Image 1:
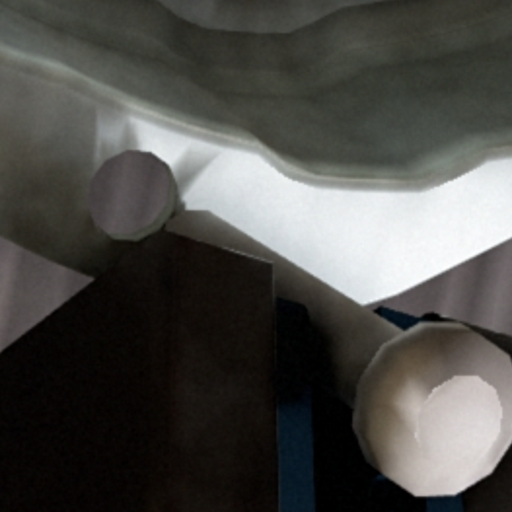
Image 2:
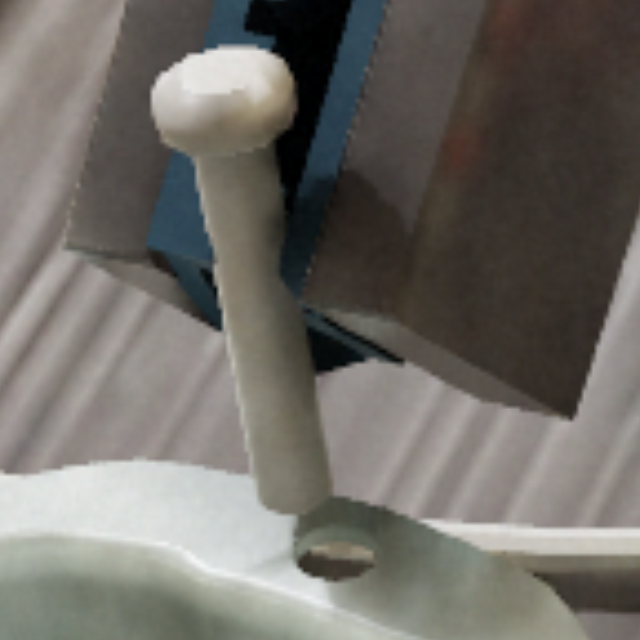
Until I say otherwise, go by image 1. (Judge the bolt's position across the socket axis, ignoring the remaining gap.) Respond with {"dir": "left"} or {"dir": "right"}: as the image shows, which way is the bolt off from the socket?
{"dir": "right"}
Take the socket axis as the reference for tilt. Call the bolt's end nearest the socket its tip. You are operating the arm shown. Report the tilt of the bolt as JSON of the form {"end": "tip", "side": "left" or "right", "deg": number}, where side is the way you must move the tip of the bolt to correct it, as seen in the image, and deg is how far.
{"end": "tip", "side": "right", "deg": 5}
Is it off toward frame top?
No
